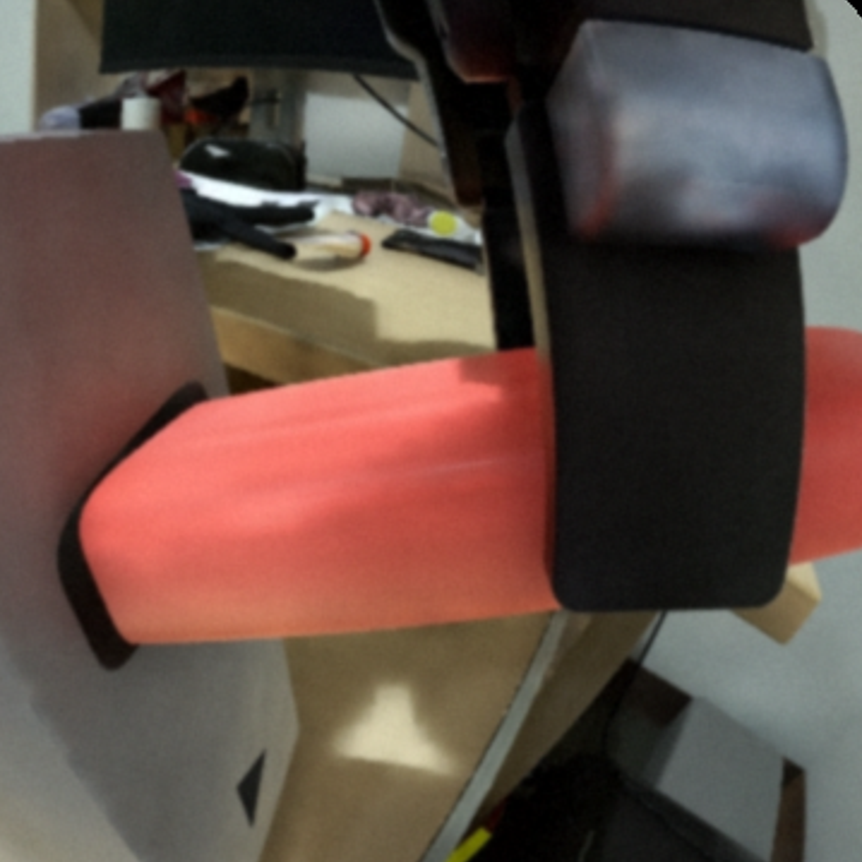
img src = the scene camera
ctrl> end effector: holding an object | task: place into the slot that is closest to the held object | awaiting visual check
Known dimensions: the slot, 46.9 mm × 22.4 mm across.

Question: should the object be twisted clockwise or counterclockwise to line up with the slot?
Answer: counterclockwise

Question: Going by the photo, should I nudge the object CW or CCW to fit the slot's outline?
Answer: Nudge it 8° CCW.

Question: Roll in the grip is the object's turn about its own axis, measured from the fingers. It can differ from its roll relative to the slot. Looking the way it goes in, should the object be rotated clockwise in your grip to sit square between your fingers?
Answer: Yes

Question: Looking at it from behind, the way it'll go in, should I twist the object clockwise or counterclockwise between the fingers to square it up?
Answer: clockwise

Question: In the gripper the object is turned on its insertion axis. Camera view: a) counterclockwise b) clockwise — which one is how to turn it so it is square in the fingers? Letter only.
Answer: b

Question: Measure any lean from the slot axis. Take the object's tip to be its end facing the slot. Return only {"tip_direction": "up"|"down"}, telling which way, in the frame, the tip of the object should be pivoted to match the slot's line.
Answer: {"tip_direction": "up"}

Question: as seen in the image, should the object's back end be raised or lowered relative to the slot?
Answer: it should be lowered.
